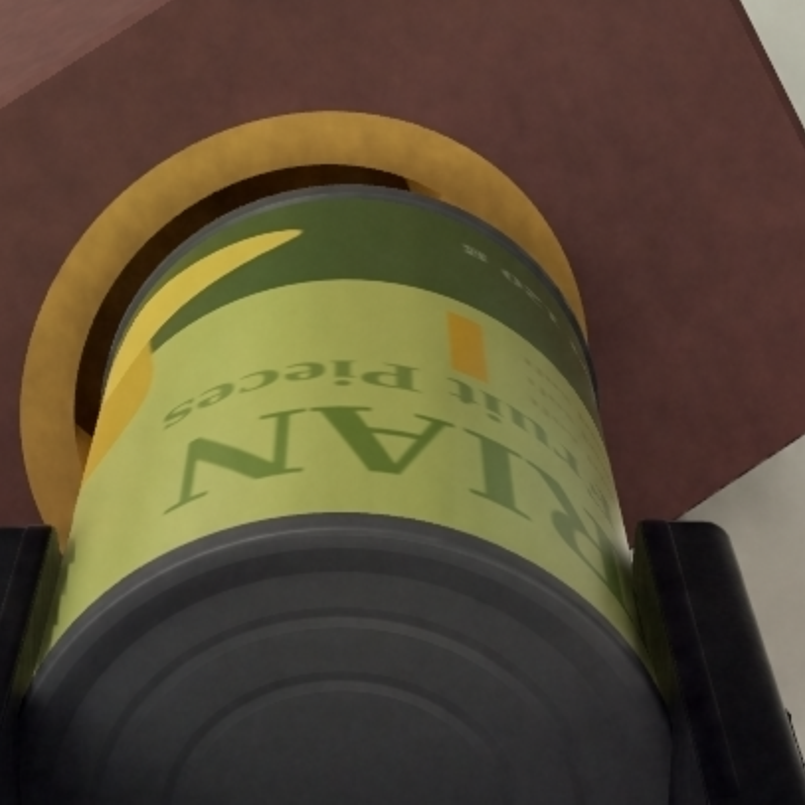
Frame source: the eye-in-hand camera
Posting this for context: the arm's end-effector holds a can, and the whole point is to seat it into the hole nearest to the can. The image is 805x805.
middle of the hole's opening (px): (312, 397)
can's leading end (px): (349, 415)
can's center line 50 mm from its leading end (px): (344, 736)
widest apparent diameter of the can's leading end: 495 px
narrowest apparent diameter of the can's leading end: 446 px
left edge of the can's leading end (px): (102, 407)
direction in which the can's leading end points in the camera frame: [0.03, -0.36, 0.93]
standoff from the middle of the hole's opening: 11 mm
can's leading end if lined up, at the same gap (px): (345, 441)
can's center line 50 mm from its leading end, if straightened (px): (547, 673)
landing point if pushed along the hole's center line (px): (316, 373)

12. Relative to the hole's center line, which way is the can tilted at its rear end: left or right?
left

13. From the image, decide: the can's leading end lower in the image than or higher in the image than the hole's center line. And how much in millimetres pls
higher, 2 mm

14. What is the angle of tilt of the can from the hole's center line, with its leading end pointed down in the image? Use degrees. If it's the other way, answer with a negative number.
-5

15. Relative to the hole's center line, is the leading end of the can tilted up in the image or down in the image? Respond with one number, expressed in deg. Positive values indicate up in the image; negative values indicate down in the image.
5
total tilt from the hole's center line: 17°
